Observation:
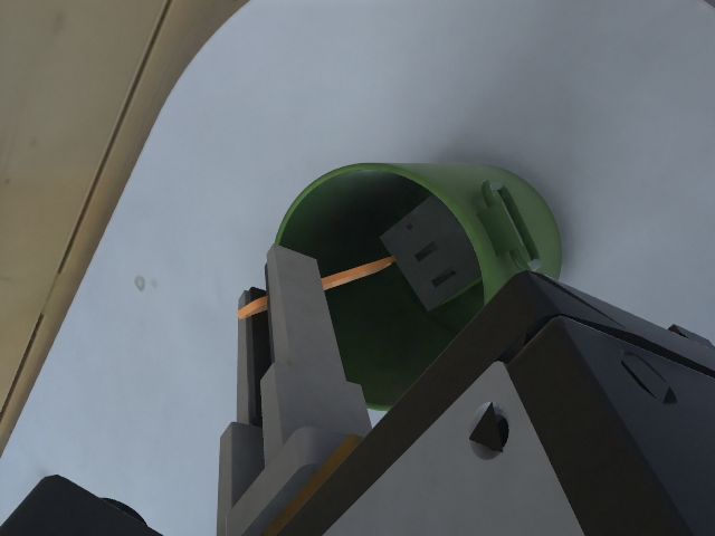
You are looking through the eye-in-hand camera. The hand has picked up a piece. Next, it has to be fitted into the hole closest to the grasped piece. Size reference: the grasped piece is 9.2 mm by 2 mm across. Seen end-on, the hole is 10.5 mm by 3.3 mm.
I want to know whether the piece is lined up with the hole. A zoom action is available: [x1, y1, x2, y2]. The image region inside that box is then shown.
[310, 190, 470, 350]
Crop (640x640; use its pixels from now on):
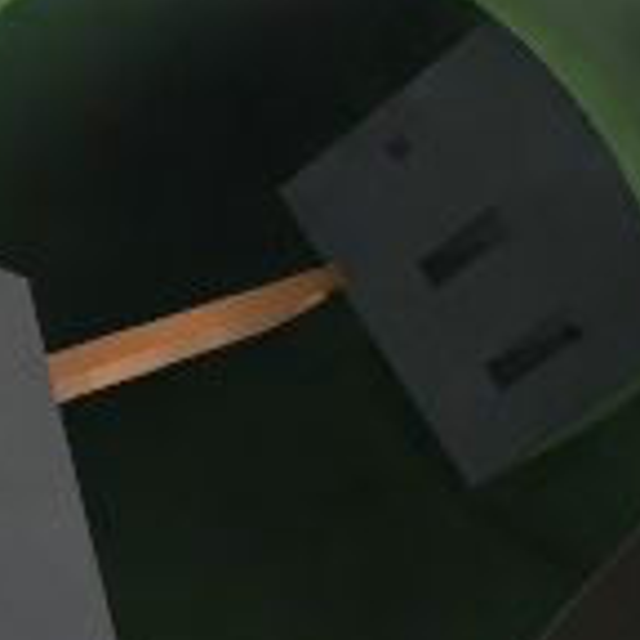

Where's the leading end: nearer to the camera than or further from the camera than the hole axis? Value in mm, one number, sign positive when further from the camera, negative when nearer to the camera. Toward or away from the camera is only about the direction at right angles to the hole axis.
3.7

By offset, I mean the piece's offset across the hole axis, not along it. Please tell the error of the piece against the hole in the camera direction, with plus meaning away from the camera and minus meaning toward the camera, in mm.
+3.7 mm

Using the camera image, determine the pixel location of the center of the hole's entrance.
(464, 247)

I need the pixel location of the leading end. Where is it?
(310, 293)

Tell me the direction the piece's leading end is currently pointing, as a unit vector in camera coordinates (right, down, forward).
[0.53, -0.17, 0.83]

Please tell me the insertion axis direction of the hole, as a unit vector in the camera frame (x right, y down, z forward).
[0.52, -0.15, 0.84]

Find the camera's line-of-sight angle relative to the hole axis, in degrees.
25.9°

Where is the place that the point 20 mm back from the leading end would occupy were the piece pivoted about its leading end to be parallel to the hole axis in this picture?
(196, 329)

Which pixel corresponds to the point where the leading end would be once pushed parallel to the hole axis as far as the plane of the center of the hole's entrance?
(431, 255)
